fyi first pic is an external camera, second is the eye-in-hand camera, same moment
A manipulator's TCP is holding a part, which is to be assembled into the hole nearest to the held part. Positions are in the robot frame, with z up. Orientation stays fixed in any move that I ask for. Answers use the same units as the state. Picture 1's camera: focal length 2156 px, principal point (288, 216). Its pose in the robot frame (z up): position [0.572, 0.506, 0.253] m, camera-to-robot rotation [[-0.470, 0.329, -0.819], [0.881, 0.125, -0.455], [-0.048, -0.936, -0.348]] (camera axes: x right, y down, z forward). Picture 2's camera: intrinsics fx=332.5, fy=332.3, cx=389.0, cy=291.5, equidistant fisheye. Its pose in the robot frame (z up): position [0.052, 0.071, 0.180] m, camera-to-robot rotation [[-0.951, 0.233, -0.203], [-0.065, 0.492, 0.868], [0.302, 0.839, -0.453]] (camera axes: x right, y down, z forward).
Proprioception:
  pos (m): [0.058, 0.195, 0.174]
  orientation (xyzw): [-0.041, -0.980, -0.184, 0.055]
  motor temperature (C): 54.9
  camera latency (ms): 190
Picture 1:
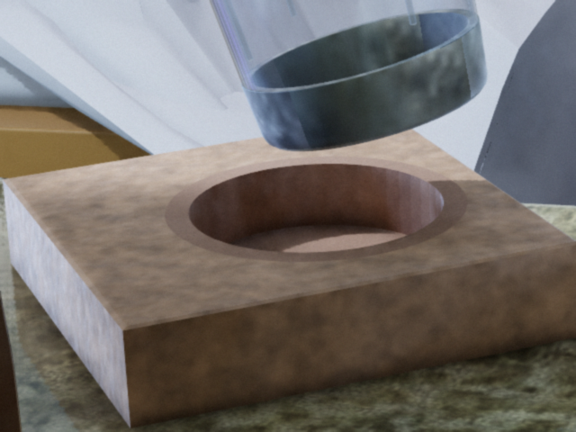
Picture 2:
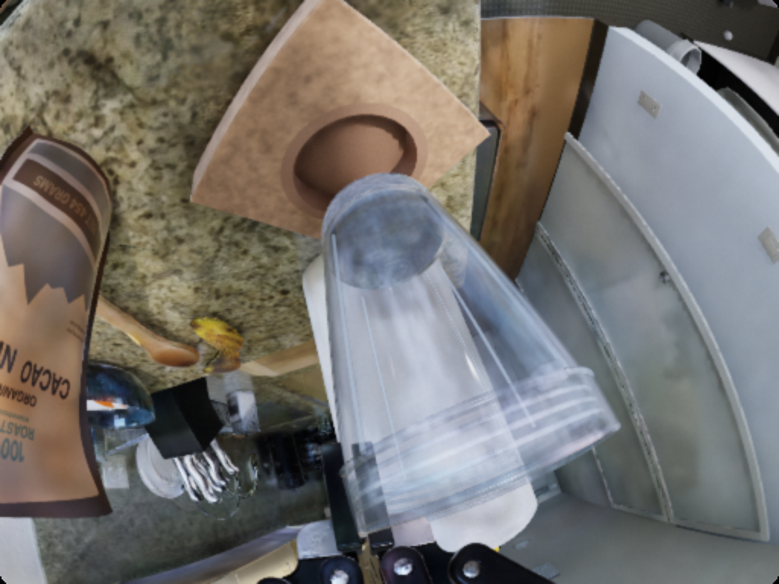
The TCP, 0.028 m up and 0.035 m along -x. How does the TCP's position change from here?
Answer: [-0.035, 0.000, 0.028]
